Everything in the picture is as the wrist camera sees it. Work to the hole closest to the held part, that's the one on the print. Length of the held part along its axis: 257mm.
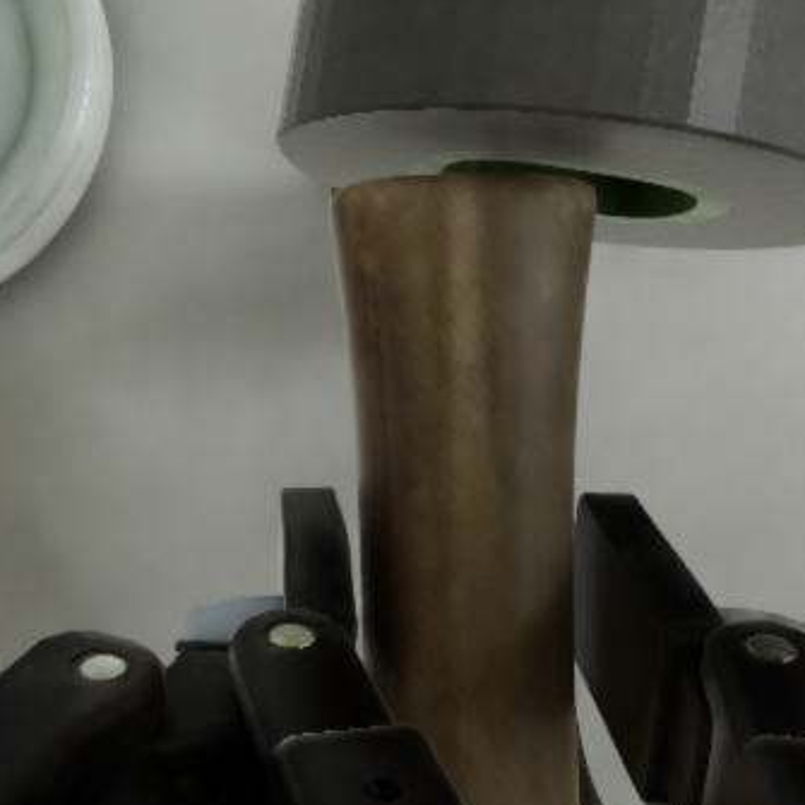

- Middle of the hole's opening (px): (563, 190)
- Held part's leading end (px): (459, 187)
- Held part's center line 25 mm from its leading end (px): (463, 381)
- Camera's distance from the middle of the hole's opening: 19.2 cm
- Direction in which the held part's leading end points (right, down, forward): [-0.02, -1.00, 0.04]
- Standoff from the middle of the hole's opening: 5.7 mm
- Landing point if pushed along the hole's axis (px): (466, 144)
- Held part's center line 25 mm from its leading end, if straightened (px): (427, 379)
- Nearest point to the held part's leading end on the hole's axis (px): (557, 229)

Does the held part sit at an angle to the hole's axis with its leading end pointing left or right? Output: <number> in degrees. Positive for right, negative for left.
-11

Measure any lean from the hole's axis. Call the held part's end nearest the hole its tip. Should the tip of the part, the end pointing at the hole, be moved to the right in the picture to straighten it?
Yes

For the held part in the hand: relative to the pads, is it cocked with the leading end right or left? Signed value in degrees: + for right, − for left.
-2

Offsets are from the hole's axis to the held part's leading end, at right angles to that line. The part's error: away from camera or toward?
Toward the camera.
